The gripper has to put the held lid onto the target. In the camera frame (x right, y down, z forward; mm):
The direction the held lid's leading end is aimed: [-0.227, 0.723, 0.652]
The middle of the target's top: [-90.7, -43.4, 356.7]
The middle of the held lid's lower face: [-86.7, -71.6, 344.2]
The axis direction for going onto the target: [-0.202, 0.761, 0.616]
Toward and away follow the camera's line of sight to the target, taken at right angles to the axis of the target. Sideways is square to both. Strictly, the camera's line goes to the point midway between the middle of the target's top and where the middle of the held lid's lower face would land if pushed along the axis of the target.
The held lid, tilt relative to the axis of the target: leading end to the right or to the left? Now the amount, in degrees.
Left, 1°
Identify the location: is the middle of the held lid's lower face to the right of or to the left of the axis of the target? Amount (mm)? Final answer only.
Left, 0.8 mm
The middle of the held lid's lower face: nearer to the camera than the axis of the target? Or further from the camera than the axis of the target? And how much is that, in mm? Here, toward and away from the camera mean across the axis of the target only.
Further, 8.2 mm
